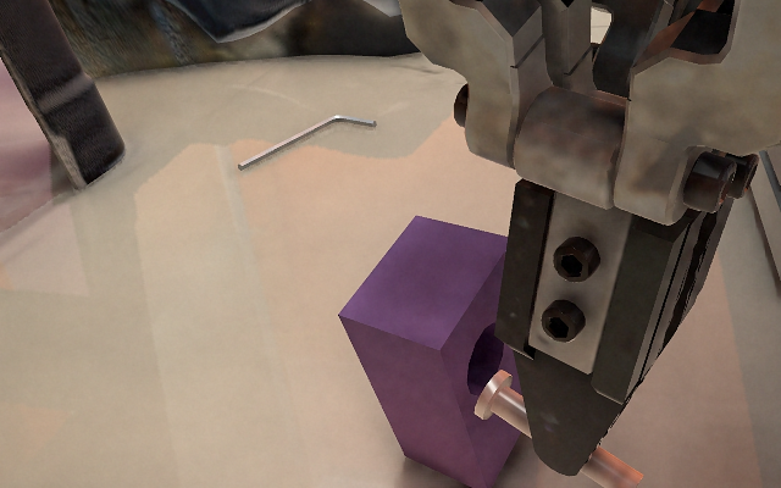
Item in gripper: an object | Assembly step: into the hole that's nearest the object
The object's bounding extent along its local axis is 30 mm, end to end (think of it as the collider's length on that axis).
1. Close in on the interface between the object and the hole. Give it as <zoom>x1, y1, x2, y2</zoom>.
<zoom>380, 158, 710, 488</zoom>
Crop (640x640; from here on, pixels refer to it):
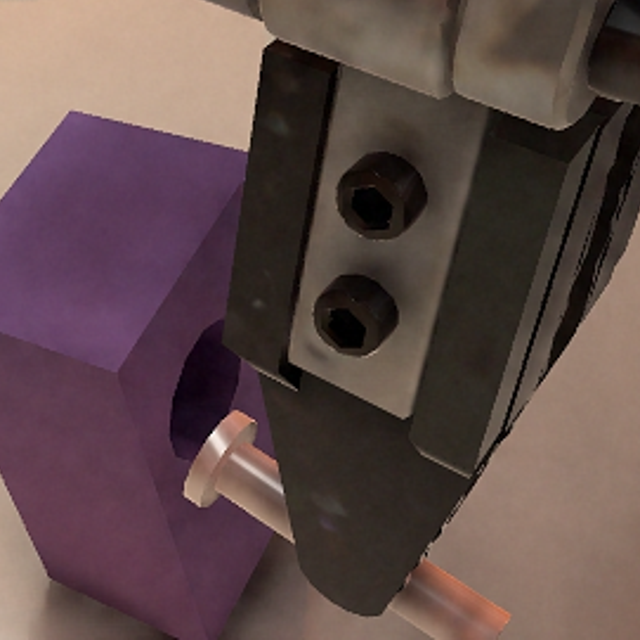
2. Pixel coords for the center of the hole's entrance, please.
(206, 390)
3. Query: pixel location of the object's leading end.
(212, 453)
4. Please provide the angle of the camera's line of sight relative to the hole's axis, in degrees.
67
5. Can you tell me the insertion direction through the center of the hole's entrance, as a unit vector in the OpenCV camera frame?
[-0.81, -0.22, 0.55]
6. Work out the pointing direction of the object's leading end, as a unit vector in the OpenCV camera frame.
[-0.77, -0.46, 0.44]
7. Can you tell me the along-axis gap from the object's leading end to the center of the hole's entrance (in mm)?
6.0
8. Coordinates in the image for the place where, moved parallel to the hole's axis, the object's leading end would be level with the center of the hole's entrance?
(159, 433)
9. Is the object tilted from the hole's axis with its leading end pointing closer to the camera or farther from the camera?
Closer
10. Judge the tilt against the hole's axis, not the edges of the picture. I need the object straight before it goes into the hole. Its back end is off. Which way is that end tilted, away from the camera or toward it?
Away from the camera.
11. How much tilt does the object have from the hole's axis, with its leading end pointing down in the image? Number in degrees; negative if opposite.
-13
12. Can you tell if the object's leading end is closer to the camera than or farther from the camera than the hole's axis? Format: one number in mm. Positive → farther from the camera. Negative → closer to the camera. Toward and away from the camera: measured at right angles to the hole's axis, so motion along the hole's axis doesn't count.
-8.0
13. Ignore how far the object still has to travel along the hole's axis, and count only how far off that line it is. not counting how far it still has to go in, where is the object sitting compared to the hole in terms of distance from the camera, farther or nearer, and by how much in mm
nearer, 8.0 mm
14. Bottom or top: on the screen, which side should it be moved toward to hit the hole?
top
